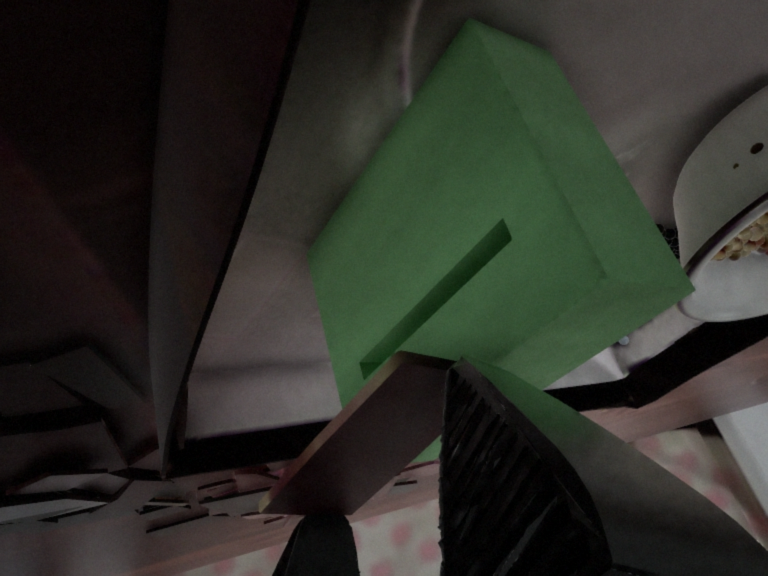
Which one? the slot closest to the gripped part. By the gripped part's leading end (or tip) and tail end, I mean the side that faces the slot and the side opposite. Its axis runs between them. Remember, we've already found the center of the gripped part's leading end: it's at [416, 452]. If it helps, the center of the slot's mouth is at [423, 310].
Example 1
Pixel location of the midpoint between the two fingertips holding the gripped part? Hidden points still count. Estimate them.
[390, 428]
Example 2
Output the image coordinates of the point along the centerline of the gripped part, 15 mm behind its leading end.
[356, 447]
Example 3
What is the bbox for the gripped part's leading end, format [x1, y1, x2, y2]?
[350, 372, 502, 515]
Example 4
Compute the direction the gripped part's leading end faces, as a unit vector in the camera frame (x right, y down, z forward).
[0.83, 0.21, 0.52]
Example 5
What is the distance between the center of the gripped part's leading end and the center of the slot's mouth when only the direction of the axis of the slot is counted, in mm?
6.0
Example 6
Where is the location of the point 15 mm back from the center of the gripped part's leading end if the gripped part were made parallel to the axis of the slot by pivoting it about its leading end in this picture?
[356, 458]
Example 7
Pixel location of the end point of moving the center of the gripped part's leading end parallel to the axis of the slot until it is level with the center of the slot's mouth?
[438, 450]
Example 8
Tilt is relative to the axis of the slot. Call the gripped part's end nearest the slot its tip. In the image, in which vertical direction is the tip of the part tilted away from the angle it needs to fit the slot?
Down
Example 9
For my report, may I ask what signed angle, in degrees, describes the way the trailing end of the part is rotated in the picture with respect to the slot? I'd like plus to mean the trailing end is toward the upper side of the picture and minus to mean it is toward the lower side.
+8°
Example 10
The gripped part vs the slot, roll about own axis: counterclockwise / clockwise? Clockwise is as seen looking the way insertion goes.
counterclockwise
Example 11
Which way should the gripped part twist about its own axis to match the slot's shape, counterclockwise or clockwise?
clockwise
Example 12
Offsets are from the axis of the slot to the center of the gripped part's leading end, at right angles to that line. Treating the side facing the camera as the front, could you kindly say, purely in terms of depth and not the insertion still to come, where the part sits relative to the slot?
In front of it
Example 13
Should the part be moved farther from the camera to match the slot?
Yes
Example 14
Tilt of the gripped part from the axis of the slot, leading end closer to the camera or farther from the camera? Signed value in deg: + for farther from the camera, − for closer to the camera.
0
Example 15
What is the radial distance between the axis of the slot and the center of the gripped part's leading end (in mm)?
31.7
